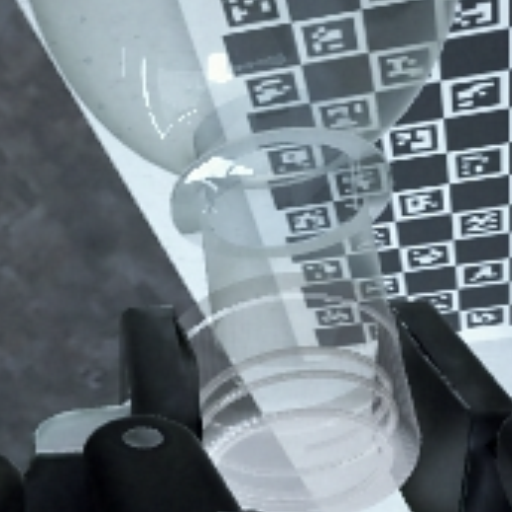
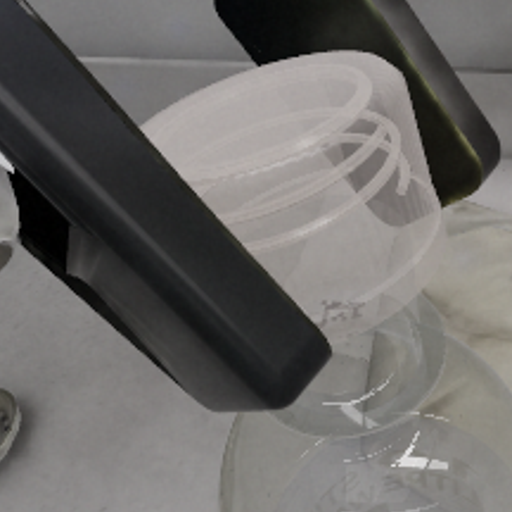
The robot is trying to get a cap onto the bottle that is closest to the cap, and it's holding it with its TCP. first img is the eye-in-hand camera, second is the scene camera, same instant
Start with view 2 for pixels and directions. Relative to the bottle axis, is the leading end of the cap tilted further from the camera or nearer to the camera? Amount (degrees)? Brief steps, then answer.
If it were straight, the cap would be seen about 50° from end-on
It's seen about 57° from end-on
Its rear end leans 57 - 50 = 7° further from the camera, so its leading end points nearer to the camera
=> Nearer, 7 degrees
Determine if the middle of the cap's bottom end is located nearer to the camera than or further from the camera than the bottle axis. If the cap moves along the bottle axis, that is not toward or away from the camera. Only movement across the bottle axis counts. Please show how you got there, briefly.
View 2: leading end at [324, 258], bottle at [346, 338]
View 1: leading end at [280, 347], bottle at [282, 210]
Let g be the gap along the axis, d the offset away from view 2's camera, and s the offset to the right in view 2
s ≈ -0.1 mm
In view 2 it looks 10.2 mm out along the axis: 0.66 g + 0.75 d = 10.2
In view 1 it looks 18.0 mm out along the axis: 0.85 g - 0.3 d + 0.43 s = 18.0
Solving: g = 19.9 mm, d = -3.9 mm
=> Nearer
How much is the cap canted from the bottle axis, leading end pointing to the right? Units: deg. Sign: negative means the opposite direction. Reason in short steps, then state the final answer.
Leading end at [324, 258]
10 mm back along its center line: [292, 189]
If it were straight, that would be at [306, 190]
The difference has a component of 13.0 px to the left
At about 9.21 px/mm, that's 13.0 / 9.21 = 1.4 mm
Its rear end leans asin(1.4 / 10) = 8° that way, so its leading end points to the right
=> +8
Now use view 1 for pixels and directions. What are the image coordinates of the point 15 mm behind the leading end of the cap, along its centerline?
[295, 441]
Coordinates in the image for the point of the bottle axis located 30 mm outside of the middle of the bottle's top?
[313, 406]
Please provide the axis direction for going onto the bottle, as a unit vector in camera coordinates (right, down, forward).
[-0.06, -0.87, 0.49]
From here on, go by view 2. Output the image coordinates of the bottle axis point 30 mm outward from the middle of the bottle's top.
[301, 171]
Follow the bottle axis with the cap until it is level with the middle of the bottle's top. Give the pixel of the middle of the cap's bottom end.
[350, 357]
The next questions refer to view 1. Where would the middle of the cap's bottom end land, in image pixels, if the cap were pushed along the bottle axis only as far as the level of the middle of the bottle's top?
[261, 222]
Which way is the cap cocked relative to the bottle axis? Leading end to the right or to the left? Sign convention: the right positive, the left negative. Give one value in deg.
-1
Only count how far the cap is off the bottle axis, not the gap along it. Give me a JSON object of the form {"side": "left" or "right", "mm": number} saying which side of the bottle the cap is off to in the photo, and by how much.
{"side": "left", "mm": 3.2}
